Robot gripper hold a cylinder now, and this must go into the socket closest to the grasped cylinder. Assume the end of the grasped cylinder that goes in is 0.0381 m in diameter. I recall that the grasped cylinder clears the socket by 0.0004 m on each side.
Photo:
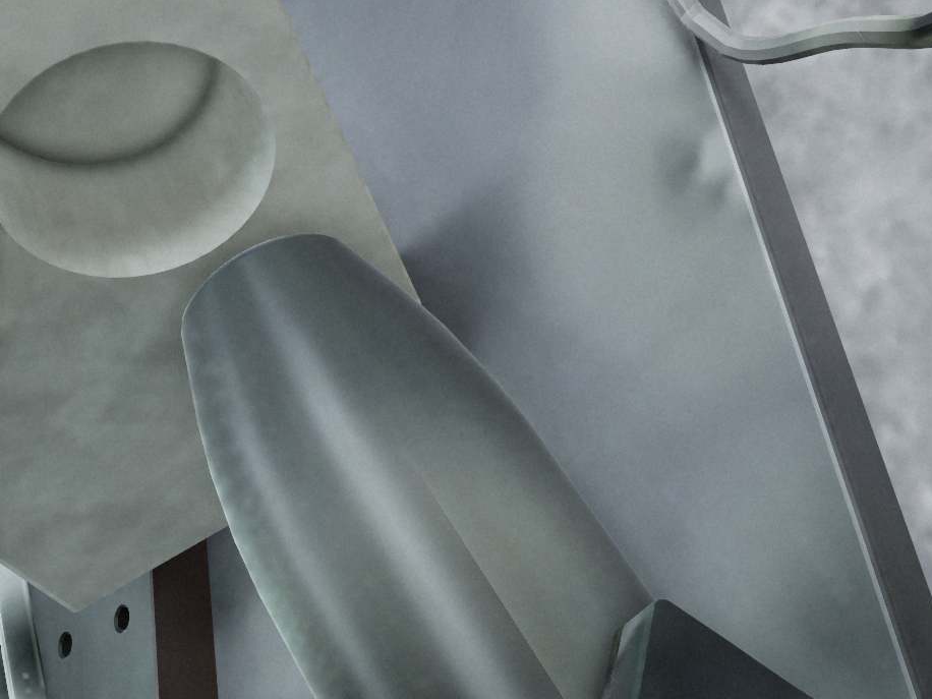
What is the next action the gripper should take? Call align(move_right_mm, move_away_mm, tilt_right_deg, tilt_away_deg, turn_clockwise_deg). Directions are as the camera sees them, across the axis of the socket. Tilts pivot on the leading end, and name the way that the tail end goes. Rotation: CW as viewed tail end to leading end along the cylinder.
align(-8.2, -11.1, -5, -15, 0)
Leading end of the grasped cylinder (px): (264, 289)
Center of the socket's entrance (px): (139, 168)
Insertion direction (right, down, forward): [-0.47, -0.65, 0.60]
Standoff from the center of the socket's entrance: 20 mm
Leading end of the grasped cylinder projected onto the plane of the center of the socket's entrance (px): (220, 202)
